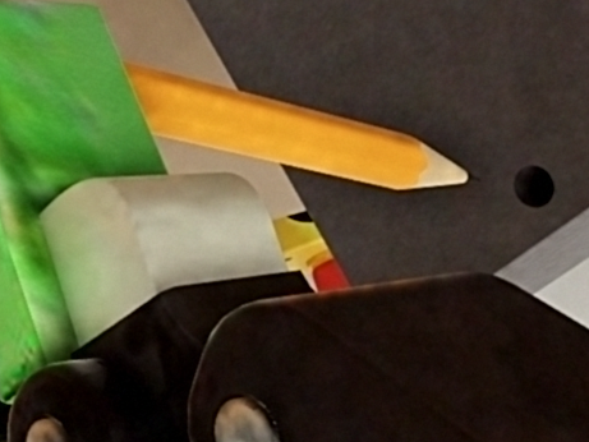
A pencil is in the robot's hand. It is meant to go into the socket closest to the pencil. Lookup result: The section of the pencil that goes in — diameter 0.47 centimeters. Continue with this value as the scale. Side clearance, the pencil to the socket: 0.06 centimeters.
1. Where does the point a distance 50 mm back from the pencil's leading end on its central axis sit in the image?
(211, 115)

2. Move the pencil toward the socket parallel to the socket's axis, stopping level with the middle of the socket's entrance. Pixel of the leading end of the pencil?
(508, 179)

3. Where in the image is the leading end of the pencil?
(480, 180)

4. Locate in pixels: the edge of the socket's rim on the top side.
(530, 165)

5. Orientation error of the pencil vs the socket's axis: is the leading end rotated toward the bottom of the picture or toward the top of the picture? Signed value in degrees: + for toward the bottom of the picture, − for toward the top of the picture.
11

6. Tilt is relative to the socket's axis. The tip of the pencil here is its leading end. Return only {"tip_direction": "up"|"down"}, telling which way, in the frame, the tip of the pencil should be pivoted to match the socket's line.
{"tip_direction": "up"}

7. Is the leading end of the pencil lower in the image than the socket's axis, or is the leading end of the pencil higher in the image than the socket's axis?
Higher

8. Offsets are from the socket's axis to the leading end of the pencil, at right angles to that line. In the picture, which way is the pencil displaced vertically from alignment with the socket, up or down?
Up

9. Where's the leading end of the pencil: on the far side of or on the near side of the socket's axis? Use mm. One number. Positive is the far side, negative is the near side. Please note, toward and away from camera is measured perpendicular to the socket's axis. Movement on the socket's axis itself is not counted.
3.6

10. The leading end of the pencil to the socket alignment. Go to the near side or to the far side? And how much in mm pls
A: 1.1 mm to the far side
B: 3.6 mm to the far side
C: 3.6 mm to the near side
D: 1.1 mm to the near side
C

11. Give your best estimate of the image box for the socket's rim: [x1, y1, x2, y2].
[513, 165, 553, 207]

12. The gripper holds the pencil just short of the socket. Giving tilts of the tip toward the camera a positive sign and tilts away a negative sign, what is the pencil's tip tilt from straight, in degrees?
+5°

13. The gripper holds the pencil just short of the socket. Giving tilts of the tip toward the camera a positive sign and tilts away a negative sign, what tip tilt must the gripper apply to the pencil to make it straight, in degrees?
-5°

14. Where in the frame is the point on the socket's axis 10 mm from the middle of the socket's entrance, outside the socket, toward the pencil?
(495, 189)

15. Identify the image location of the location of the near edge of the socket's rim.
(553, 185)

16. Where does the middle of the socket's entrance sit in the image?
(533, 186)
